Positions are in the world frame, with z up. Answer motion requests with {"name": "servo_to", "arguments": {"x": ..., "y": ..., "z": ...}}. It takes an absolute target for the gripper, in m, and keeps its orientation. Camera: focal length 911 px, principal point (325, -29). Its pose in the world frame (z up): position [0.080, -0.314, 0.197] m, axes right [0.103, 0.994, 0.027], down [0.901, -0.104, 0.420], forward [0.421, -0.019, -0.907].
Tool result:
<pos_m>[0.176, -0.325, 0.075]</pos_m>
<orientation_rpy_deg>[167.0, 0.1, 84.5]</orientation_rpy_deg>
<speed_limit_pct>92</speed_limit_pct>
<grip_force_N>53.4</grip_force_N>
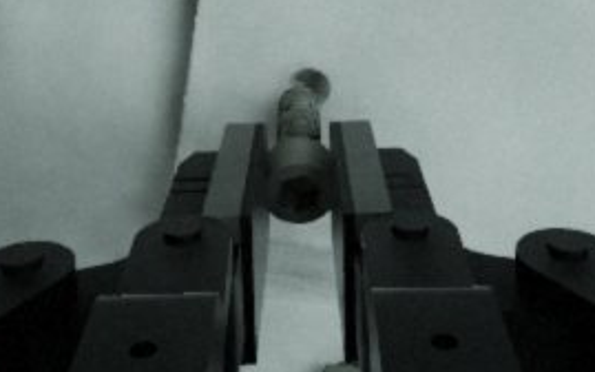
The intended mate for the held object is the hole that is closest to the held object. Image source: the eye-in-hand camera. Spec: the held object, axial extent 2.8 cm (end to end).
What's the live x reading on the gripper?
0.176 m

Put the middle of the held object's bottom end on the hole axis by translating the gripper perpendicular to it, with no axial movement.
{"name": "servo_to", "arguments": {"x": 0.174, "y": -0.323, "z": 0.075}}
